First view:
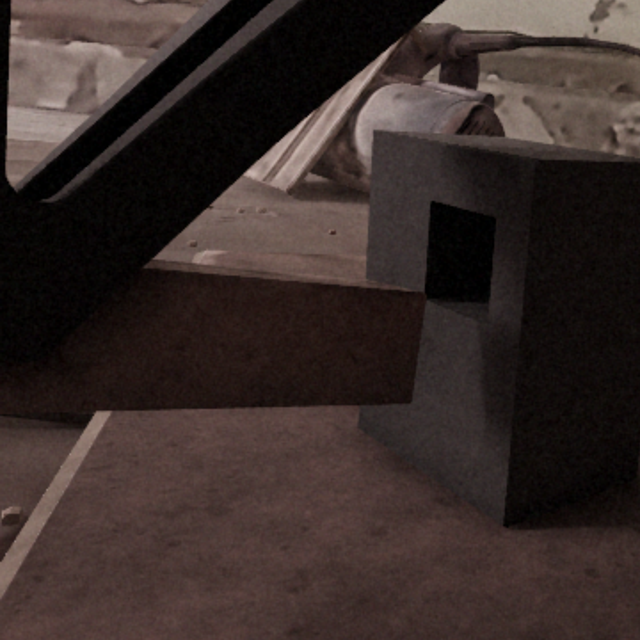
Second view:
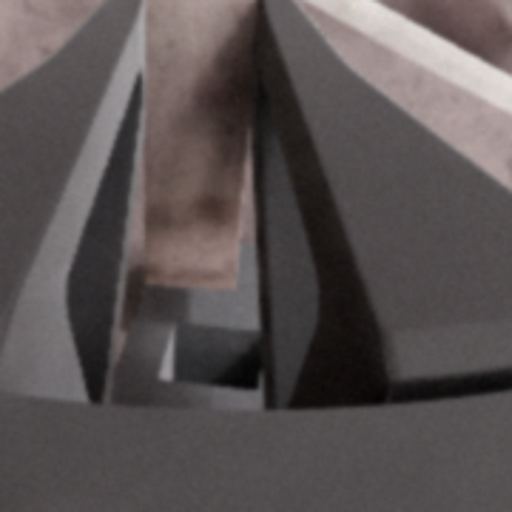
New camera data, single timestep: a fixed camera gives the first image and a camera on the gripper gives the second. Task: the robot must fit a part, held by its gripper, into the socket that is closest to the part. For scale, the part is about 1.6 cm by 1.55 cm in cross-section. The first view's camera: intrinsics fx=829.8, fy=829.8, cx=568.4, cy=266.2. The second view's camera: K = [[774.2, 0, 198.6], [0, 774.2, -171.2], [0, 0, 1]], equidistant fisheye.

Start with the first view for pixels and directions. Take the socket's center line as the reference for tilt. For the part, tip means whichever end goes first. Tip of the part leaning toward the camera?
No
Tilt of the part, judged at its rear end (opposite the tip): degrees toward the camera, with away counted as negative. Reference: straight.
2°
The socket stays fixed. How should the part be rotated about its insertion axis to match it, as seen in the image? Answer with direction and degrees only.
clockwise 6 degrees
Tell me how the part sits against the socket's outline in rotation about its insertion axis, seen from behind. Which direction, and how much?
Counterclockwise, 6 degrees
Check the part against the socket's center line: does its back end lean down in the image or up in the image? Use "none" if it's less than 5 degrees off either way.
Up
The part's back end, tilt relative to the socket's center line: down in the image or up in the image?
Up
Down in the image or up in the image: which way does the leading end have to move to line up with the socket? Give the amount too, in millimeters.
10.8 mm up
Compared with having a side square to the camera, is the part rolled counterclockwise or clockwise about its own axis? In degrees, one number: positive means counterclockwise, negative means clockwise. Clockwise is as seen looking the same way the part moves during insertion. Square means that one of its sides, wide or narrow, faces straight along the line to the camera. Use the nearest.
-8
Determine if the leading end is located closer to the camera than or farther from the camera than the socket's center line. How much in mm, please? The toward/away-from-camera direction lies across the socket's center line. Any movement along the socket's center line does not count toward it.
2.9 mm closer
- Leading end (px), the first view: (391, 339)
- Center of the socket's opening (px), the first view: (458, 260)
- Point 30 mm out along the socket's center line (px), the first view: (277, 274)
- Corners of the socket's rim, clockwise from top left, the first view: (430, 200), (496, 217), (487, 325), (424, 299)
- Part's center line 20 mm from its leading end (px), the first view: (257, 333)
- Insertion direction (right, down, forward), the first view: [0.72, -0.07, 0.69]
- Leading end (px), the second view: (192, 259)
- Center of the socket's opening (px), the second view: (214, 355)
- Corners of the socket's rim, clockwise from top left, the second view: (174, 322), (265, 331), (257, 390), (157, 378)
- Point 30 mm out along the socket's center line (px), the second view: (222, 226)
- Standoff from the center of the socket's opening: 15.4 mm
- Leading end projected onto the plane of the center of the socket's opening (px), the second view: (189, 320)
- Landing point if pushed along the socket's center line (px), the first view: (476, 327)
